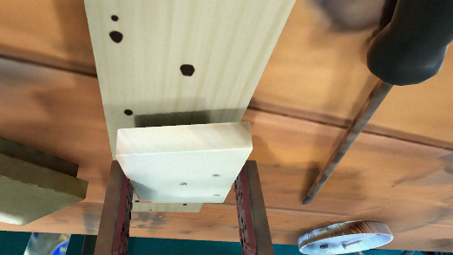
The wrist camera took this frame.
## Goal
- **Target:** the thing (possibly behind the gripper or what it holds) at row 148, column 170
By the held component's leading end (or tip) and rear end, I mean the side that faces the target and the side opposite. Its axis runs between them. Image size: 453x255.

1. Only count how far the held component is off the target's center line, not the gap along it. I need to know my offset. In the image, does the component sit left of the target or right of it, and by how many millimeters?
Right of it, 5.7 mm
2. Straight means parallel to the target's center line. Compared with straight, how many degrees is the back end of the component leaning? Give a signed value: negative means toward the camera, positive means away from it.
+8°
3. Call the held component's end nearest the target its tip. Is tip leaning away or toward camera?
toward
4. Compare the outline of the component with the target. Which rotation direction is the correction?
Clockwise
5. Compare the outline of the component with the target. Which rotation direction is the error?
Counterclockwise
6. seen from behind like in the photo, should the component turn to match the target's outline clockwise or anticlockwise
clockwise
